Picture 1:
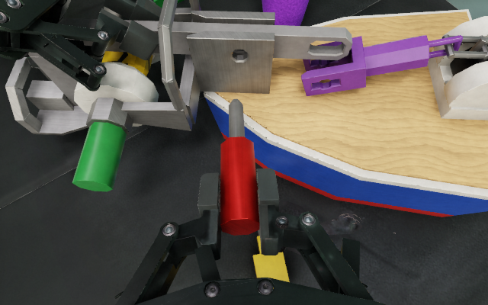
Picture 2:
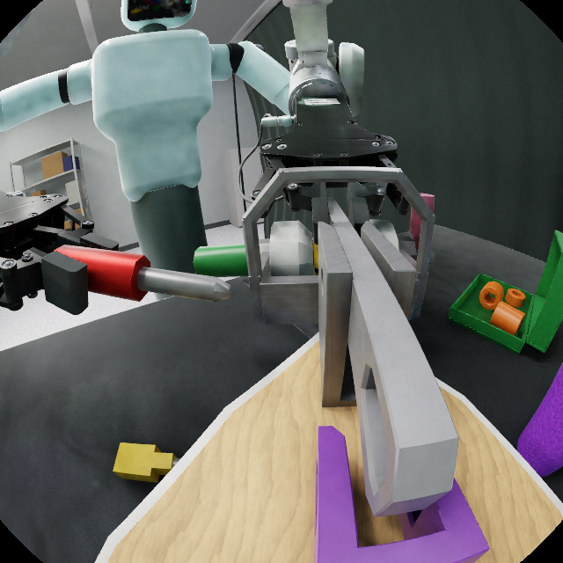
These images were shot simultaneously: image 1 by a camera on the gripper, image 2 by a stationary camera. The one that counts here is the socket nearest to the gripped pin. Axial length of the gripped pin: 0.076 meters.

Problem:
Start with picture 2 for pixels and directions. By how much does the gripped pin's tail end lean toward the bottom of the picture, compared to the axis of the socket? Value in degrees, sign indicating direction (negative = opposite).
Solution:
-9
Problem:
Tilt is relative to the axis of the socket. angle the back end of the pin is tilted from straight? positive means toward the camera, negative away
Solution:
+12°
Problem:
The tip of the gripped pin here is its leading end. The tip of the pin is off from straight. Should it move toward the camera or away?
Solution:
toward
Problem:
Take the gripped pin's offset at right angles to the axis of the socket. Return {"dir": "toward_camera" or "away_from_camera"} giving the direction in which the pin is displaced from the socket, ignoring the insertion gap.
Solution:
{"dir": "away_from_camera"}
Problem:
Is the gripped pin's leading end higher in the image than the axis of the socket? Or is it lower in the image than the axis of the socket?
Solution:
Lower
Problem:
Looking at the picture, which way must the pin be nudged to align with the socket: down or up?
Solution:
Up
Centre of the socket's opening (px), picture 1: (239, 56)
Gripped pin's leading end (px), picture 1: (235, 101)
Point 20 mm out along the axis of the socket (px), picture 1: (237, 83)
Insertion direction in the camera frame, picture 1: [0.06, -0.91, 0.41]
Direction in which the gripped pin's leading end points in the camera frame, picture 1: [-0.04, -0.79, 0.61]
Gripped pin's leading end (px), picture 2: (230, 291)
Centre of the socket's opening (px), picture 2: (322, 284)
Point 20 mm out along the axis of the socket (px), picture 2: (260, 285)
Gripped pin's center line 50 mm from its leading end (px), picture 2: (106, 272)
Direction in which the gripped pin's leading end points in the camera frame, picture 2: [0.99, 0.14, 0.09]
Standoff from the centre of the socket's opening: 31 mm
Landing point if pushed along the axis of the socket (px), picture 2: (322, 290)
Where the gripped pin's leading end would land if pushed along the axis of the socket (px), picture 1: (239, 58)
